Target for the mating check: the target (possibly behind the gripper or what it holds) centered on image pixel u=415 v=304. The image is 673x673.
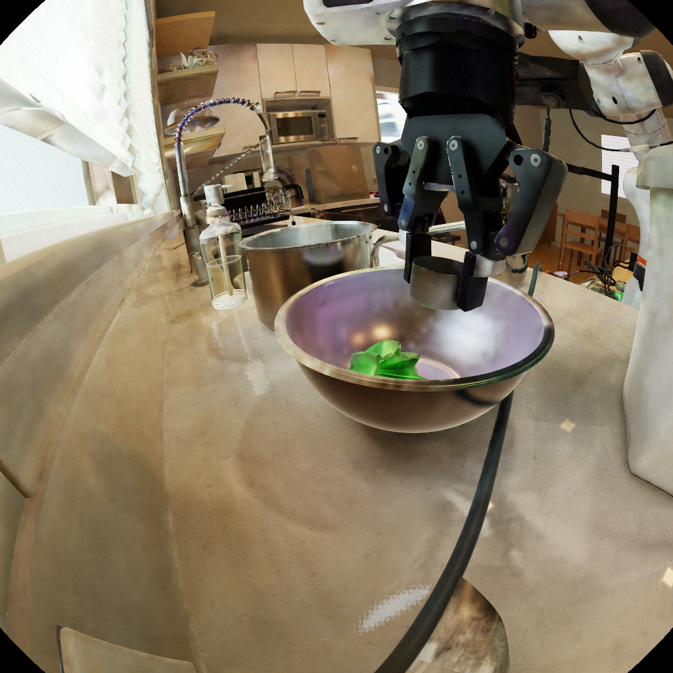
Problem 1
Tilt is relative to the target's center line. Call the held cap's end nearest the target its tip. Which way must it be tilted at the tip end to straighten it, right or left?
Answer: right
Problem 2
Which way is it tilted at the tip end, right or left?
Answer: left
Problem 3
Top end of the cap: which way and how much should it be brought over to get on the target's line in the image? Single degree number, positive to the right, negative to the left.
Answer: -8°
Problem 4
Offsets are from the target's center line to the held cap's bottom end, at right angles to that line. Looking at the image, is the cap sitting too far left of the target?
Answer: No
